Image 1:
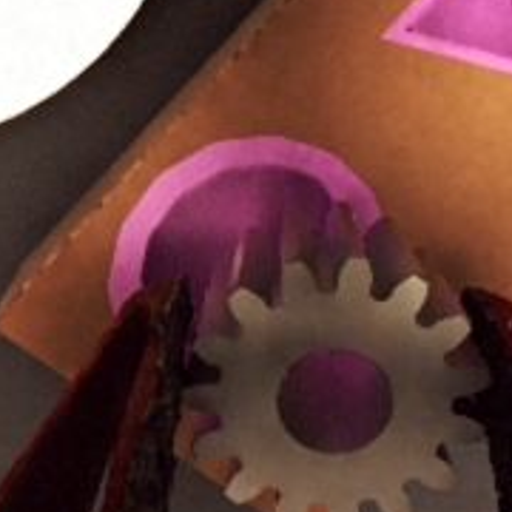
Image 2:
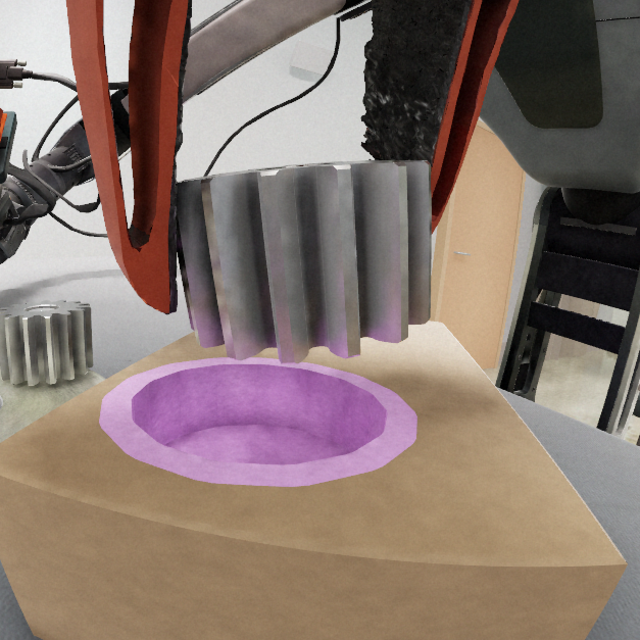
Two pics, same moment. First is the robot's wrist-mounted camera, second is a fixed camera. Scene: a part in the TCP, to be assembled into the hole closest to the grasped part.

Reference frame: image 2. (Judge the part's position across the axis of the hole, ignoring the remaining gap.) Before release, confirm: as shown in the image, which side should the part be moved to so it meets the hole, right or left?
Left
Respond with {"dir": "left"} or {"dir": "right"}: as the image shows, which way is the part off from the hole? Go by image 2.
{"dir": "right"}
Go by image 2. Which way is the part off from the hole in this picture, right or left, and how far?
Right, 8.0 mm
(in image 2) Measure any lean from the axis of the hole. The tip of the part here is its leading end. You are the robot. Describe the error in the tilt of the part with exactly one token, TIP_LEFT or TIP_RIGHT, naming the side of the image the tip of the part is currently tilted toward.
TIP_RIGHT
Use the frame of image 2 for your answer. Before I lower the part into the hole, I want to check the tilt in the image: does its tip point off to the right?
Yes
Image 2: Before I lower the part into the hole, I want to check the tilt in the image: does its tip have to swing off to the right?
No
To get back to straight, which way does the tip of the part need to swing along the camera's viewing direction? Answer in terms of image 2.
Toward the camera
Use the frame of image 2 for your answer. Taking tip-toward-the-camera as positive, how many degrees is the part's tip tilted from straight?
-10 degrees
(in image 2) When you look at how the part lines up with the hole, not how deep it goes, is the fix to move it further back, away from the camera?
No
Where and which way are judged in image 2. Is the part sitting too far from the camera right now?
Yes
